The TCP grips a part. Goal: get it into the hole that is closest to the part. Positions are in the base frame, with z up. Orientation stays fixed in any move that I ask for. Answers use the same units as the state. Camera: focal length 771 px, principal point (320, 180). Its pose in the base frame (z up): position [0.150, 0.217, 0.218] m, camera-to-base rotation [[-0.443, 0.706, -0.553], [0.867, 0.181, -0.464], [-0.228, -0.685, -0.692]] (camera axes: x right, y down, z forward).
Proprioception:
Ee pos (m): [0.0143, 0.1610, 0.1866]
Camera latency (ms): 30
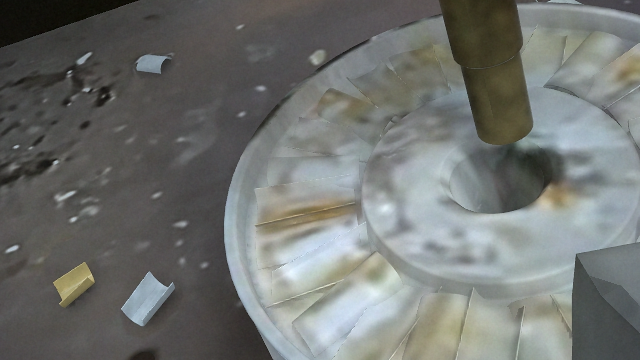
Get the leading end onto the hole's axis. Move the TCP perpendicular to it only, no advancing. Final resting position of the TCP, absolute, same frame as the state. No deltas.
[0.0225, 0.1607, 0.1866]
